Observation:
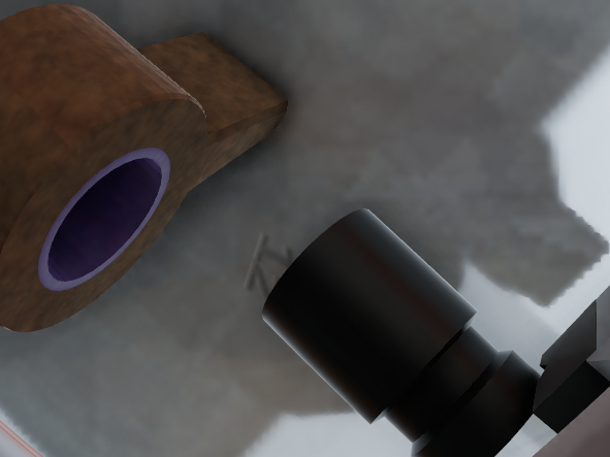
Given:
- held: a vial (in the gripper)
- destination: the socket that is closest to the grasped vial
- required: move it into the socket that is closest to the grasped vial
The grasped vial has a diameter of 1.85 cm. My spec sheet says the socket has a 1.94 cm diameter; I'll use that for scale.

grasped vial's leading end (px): (317,265)
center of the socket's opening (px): (106,221)
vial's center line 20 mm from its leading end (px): (436,379)
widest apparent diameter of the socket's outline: 155 px
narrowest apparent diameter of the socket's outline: 63 px
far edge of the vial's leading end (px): (325,280)
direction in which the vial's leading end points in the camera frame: [-0.73, -0.68, 0.12]
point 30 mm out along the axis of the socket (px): (284,383)
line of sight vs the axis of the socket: 66°
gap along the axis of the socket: 0.0236 m
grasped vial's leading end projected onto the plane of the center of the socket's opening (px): (181,148)
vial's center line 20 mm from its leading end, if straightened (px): (443,371)
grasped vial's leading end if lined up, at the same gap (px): (243,347)
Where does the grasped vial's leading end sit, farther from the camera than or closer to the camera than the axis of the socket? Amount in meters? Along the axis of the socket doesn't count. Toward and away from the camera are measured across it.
0.0026 m farther
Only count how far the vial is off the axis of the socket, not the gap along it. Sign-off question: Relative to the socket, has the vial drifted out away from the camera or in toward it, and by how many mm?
Out away from the camera, 2.6 mm
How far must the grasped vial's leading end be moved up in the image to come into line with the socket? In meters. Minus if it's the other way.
-0.0132
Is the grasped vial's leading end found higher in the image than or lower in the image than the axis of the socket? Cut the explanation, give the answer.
higher
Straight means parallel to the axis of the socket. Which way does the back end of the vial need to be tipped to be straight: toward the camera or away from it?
The back end needs to be tipped away from the camera.
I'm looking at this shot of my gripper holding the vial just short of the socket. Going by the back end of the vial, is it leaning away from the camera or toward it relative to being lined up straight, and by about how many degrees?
Toward the camera, 6°
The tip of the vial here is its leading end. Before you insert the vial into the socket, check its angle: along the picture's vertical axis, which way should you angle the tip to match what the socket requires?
Down
